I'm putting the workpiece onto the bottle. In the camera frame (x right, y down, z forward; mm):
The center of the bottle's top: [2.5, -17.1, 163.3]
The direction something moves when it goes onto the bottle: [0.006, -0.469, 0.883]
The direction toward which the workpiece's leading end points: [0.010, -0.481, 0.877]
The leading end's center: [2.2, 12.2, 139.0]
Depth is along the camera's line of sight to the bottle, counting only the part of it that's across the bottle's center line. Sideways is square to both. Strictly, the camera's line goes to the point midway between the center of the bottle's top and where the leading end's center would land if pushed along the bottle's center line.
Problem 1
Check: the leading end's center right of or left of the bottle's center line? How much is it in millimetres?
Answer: 0 mm
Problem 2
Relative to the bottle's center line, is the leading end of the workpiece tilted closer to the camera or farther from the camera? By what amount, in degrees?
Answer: Closer, 1 degree
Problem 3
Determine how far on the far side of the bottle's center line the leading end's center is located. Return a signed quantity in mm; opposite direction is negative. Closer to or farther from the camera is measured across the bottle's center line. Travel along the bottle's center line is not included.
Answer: 15
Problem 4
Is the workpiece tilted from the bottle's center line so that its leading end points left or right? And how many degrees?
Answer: 0 degrees
